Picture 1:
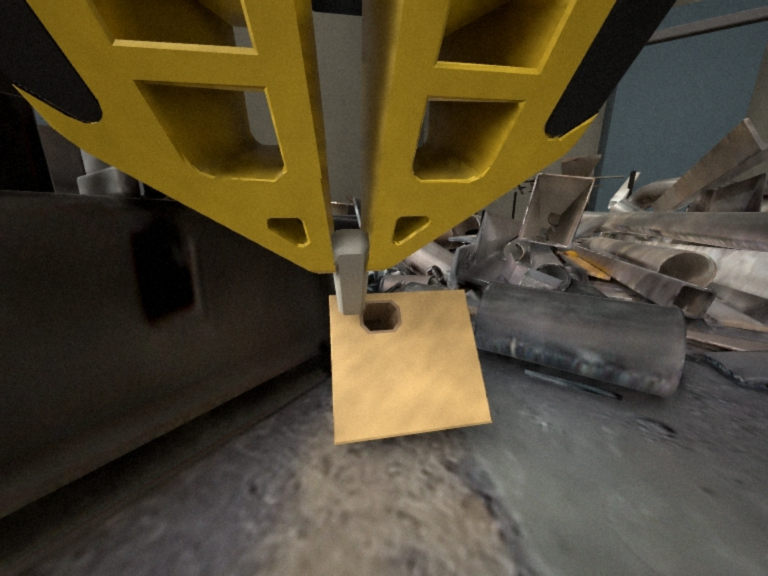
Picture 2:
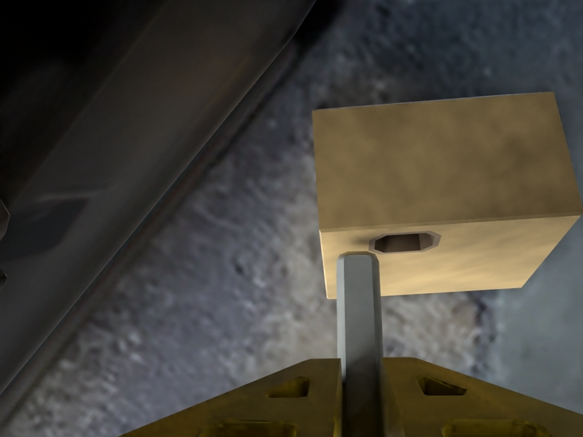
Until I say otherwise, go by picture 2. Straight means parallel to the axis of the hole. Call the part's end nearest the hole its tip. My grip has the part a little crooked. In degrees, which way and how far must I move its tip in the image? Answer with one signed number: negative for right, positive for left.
3°
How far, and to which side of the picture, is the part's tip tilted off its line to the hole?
3° to the right
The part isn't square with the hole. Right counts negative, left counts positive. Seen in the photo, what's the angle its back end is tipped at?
3°
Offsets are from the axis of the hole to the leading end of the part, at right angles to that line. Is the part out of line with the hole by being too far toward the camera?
Yes
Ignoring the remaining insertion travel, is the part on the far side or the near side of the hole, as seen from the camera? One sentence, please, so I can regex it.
It is on the near side.
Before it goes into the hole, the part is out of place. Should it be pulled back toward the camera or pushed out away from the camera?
Pushed out
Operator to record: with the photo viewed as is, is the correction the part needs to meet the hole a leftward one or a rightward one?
Rightward
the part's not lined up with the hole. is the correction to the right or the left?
to the right
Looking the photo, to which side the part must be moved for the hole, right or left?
Right
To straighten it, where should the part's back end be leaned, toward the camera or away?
It should be leaned away from the camera.
